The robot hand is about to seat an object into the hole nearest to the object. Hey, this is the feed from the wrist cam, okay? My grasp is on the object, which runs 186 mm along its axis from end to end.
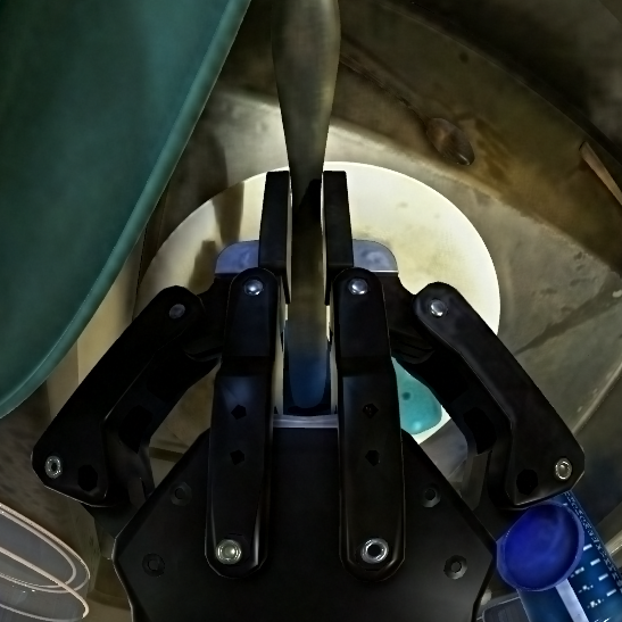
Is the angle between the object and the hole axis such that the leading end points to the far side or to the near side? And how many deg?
6° to the far side
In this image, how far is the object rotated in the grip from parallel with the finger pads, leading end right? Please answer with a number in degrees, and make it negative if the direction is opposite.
0
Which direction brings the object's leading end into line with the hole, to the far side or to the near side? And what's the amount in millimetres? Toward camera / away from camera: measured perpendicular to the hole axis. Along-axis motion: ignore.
0.1 mm to the far side
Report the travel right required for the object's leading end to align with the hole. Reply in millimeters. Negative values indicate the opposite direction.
0.5
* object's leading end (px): (308, 407)
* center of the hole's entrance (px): (309, 408)
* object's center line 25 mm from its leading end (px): (308, 371)
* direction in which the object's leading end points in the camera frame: [0.02, 0.80, 0.60]
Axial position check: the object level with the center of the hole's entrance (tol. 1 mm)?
yes
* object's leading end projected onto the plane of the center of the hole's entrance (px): (308, 408)
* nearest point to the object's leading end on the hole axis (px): (309, 407)
